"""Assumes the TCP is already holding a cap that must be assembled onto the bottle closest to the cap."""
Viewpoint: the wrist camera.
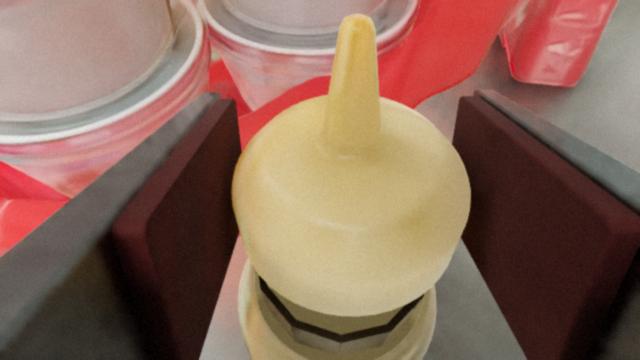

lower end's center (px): [347, 217]
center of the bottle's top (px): [342, 248]
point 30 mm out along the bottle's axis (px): [352, 161]
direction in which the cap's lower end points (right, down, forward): [0.02, 0.67, 0.74]
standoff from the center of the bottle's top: 5.6 mm
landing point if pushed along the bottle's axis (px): [345, 229]
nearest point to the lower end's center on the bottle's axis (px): [343, 237]
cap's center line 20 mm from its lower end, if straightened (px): [354, 156]

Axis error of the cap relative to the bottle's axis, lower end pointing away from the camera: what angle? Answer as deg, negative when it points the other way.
-7.2

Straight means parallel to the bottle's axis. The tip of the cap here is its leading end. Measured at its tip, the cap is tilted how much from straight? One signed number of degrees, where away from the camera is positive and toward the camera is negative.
-7.2°

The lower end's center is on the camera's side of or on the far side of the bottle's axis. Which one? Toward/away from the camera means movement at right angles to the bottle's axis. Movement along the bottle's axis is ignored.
far side

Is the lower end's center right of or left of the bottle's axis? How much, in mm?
0.2 mm right

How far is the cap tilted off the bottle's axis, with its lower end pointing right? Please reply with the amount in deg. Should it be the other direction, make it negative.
2.4

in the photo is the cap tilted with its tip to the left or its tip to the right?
right
